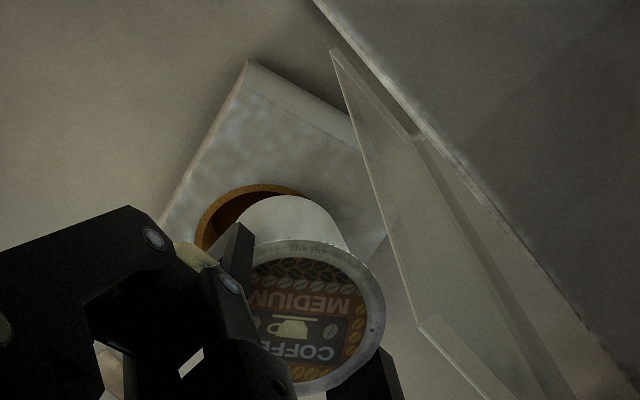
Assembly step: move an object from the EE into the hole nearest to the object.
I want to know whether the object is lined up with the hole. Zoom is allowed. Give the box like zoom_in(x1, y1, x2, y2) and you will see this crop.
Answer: zoom_in(100, 90, 400, 390)
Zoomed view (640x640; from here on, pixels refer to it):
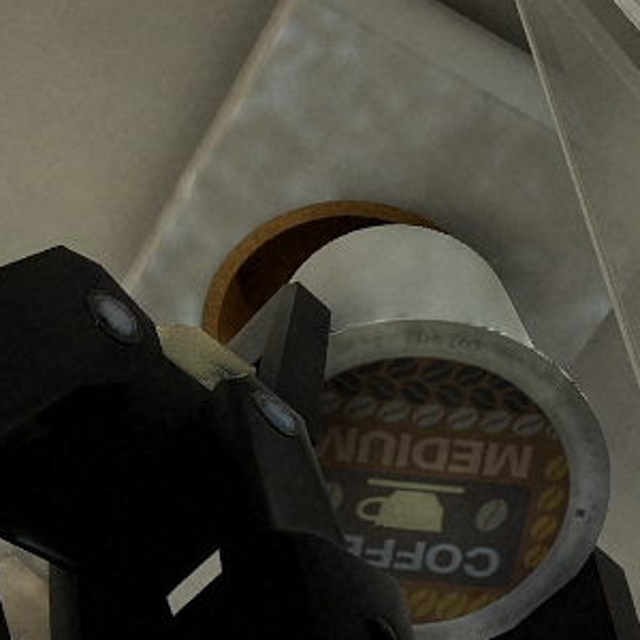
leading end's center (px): (394, 330)
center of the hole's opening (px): (351, 337)
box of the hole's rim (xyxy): [217, 215, 483, 450]
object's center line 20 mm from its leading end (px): (401, 396)
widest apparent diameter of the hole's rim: 267 px
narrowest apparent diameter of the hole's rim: 233 px
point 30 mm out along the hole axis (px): (344, 437)
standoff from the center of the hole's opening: 9.1 mm
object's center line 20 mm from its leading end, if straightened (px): (393, 396)
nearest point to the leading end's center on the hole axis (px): (349, 365)
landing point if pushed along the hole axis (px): (394, 303)
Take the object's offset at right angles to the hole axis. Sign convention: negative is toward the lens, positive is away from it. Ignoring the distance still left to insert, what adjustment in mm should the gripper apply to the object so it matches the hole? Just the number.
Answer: 6.5
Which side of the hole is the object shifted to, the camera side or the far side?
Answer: The camera side, 6.5 mm.
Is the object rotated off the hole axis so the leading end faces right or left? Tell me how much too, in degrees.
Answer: 3° left
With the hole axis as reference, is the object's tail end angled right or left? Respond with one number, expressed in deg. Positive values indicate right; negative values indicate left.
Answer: 3
